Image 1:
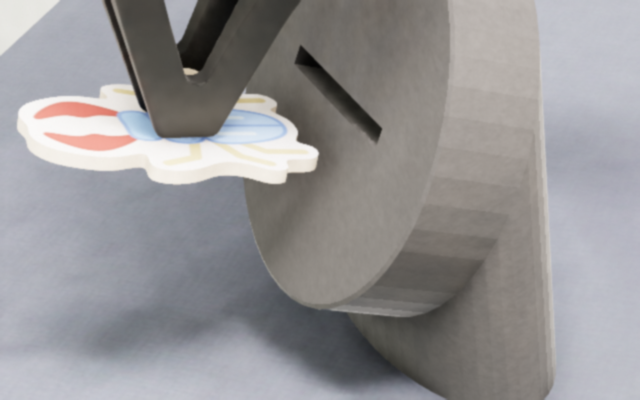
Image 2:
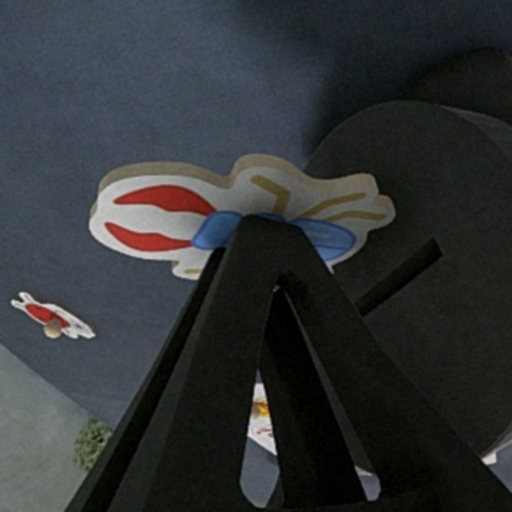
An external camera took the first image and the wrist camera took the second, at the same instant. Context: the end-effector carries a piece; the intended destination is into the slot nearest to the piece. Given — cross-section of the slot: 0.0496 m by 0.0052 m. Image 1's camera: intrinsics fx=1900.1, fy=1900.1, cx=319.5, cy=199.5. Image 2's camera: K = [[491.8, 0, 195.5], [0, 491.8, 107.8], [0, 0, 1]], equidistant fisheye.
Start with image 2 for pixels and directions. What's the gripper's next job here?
Tilt the piece's rear end 8° toward the bottom of the picture and 3° to the near side, pivoting on its leading end. Move the piece 13.8 mm toward the bottom of the picture and 0.8 mm to the near side. Then push it straight in.
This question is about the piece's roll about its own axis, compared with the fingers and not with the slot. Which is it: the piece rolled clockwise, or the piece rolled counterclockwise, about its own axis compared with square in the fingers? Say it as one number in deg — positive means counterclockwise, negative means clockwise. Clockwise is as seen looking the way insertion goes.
0
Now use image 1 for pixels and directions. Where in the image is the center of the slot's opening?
(336, 94)
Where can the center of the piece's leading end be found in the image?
(294, 131)
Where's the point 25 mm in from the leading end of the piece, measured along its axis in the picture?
(196, 132)
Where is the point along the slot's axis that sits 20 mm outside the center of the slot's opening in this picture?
(260, 82)
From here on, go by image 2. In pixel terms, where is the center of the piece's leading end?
(357, 245)
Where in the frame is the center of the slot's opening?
(375, 296)
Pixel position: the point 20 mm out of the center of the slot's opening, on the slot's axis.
(313, 304)
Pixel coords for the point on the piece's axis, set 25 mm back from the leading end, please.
(272, 233)
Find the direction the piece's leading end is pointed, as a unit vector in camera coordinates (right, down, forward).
[0.94, 0.23, 0.26]
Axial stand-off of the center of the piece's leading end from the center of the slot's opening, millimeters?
4.5 mm
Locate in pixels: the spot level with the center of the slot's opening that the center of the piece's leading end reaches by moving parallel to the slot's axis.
(370, 244)
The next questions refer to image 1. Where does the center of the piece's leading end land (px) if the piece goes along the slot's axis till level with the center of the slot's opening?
(311, 134)
